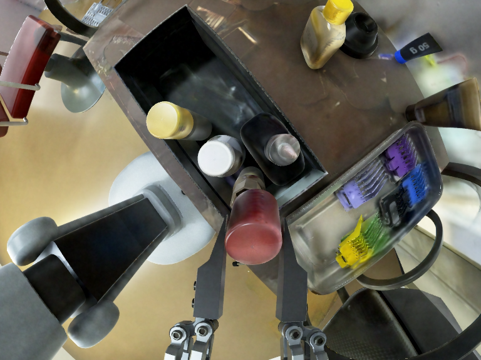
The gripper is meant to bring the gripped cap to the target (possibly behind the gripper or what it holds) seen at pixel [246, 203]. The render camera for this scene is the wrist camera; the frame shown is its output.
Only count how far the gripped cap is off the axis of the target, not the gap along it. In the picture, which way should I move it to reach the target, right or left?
left
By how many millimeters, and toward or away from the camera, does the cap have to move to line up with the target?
2 mm away from the camera.
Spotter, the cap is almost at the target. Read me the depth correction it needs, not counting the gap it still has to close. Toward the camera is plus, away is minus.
-2 mm
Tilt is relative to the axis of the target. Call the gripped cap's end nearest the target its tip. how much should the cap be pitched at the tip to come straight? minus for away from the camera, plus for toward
-14°
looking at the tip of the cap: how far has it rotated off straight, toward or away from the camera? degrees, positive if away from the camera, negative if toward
-14°
